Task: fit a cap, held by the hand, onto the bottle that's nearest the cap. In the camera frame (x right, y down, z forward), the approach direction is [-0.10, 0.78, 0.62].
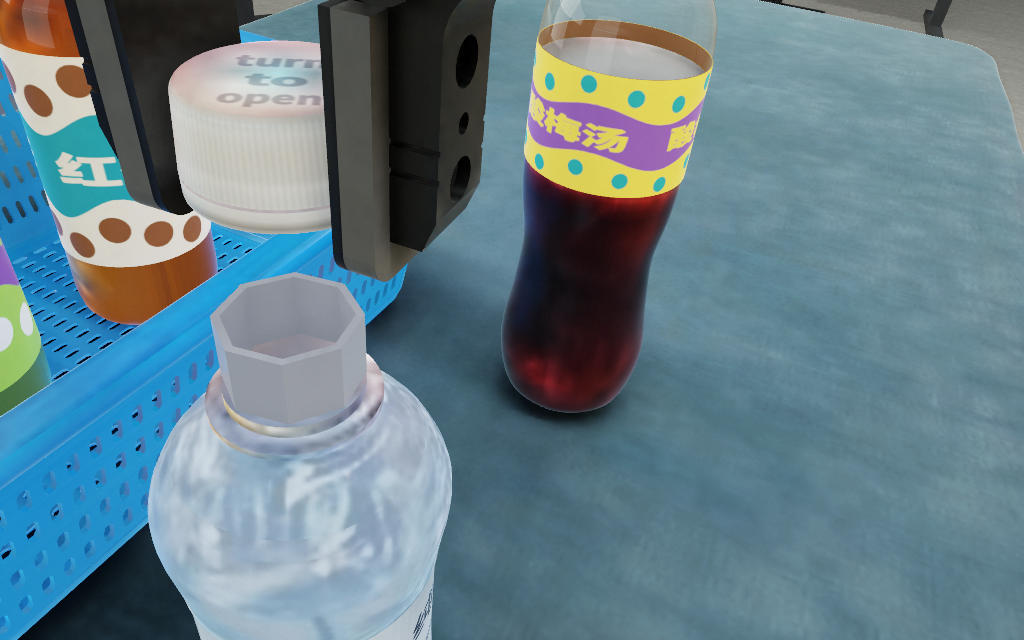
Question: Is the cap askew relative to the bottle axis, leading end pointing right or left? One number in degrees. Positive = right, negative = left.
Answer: 1.2
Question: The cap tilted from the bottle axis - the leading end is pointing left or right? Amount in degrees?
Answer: 1.2° right
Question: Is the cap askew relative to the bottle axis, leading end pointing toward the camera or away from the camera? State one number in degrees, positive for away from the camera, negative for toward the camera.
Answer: -0.1
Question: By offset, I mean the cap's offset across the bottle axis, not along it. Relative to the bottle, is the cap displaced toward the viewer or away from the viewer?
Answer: Away from the viewer
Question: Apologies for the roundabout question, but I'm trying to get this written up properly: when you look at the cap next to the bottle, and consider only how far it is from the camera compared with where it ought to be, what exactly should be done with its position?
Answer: Move it closer to the camera
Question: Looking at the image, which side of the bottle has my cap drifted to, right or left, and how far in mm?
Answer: Right, 2.6 mm
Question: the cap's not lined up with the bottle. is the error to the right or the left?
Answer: to the right
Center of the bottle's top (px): (288, 315)
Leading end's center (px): (291, 181)
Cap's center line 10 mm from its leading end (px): (284, 119)
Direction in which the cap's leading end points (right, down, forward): [-0.08, 0.78, 0.62]
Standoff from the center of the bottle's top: 25.2 mm
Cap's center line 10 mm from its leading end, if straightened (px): (286, 119)
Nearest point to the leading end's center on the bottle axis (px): (274, 184)
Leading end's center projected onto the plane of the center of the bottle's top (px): (304, 311)
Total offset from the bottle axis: 2.7 mm
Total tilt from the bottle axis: 1.2°
